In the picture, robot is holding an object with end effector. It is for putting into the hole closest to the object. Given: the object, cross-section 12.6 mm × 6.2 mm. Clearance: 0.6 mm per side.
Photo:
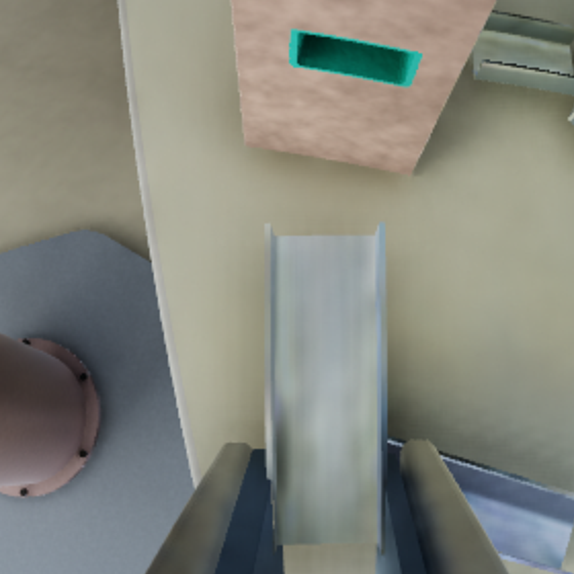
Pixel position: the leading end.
[324, 229]
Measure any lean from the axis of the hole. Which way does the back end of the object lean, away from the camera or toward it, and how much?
Away from the camera, 5 degrees.
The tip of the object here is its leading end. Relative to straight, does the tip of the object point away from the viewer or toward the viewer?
toward
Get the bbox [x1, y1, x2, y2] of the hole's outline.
[296, 32, 414, 85]
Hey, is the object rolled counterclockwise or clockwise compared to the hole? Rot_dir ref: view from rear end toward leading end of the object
Counterclockwise
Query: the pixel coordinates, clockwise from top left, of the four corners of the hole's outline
[298, 32], [414, 53], [403, 85], [296, 65]
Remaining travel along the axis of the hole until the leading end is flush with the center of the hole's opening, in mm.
23.7 mm
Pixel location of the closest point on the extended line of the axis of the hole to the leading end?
[318, 229]
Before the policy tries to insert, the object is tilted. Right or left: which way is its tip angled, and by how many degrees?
Left, 10 degrees
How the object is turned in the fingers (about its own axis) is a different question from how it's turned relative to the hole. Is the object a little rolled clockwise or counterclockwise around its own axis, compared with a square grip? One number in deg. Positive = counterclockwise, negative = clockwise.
-1
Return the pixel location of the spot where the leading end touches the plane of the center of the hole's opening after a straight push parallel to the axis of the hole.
[359, 58]
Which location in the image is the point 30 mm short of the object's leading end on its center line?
[327, 502]
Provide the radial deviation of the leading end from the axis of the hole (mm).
0.7 mm
